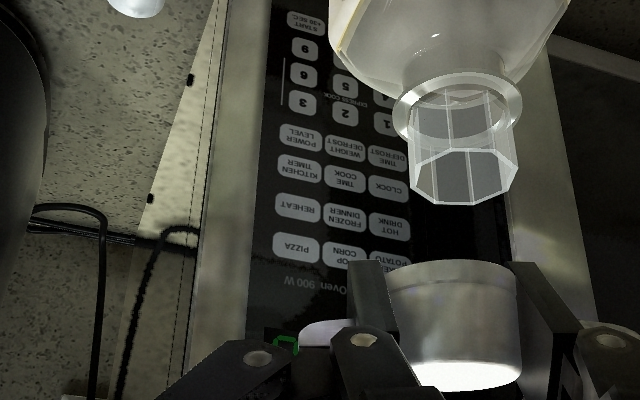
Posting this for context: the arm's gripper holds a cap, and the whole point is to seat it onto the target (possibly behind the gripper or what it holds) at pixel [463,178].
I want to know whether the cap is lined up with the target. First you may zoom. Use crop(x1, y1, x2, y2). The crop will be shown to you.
crop(250, 0, 640, 390)
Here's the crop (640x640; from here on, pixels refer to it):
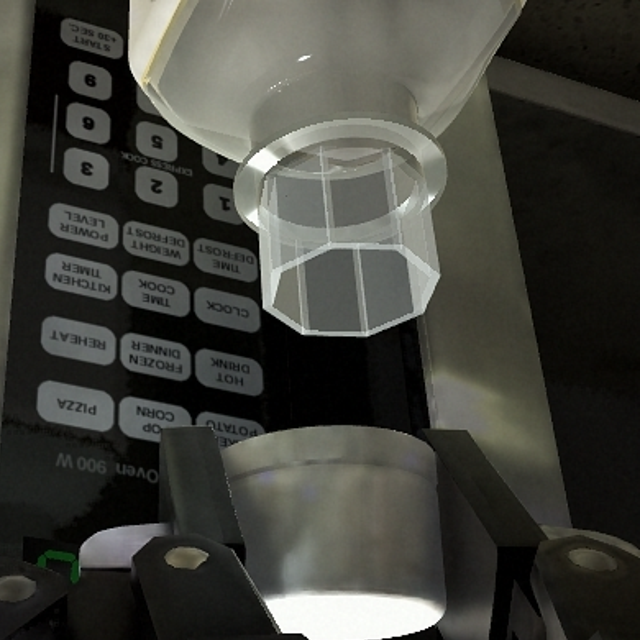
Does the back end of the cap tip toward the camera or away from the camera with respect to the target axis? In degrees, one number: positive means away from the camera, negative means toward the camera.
5
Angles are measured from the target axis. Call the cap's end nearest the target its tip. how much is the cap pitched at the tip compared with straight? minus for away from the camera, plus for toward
+5°
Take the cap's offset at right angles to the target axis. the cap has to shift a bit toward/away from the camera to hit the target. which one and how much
toward, 1.7 mm
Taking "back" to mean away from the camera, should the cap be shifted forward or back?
forward
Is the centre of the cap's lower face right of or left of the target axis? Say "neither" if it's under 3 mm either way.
Left
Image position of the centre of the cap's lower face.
(318, 465)
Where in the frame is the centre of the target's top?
(349, 293)
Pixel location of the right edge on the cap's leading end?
(436, 458)
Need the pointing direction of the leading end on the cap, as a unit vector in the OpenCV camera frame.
[0.00, -0.90, 0.44]
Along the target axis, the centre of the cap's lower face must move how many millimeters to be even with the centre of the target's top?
26.9 mm
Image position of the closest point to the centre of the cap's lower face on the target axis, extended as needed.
(365, 457)
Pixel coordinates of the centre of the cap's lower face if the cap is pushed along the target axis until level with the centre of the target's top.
(306, 303)
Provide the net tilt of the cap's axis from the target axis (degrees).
5°
